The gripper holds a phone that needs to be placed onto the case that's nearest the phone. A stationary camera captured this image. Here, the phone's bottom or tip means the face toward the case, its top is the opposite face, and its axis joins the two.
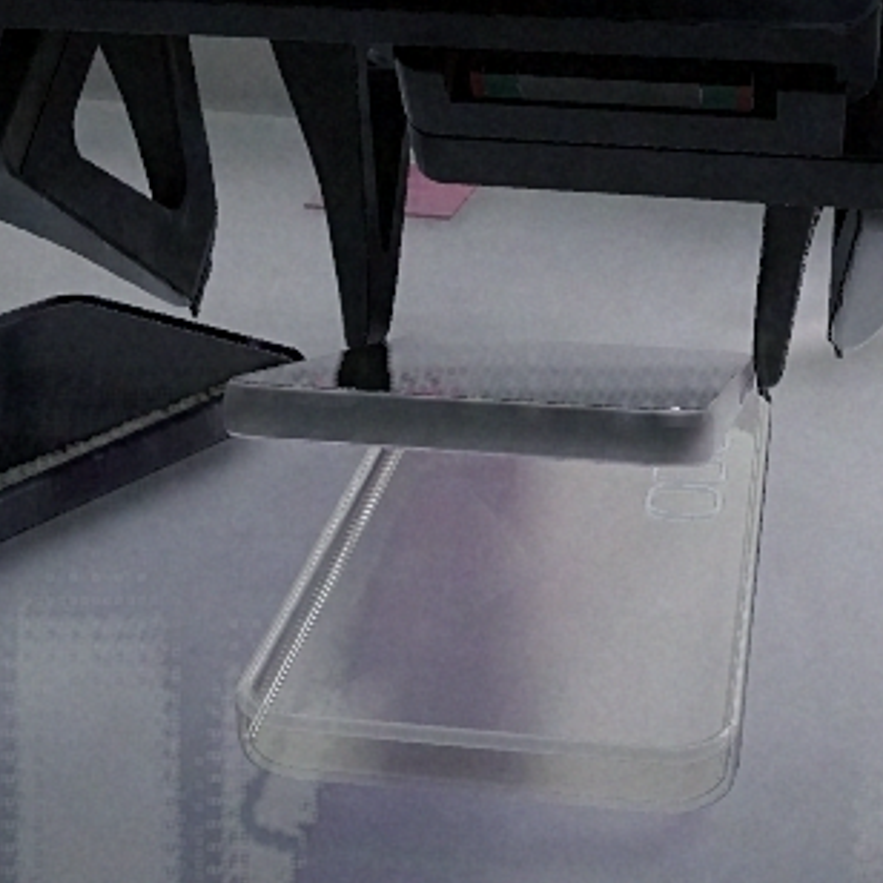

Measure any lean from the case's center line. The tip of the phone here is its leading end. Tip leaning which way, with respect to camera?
Toward the camera.

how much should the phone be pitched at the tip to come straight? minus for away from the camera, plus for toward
-16°

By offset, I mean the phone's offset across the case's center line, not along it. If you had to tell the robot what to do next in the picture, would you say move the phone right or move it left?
I'd say move it right.

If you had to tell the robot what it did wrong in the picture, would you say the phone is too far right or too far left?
I'd say it's too far left.

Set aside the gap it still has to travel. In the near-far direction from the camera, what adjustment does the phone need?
Move it farther from the camera.

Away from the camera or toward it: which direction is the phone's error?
Toward the camera.

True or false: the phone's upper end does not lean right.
false

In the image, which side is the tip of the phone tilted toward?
Left

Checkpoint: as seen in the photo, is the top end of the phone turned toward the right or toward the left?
right
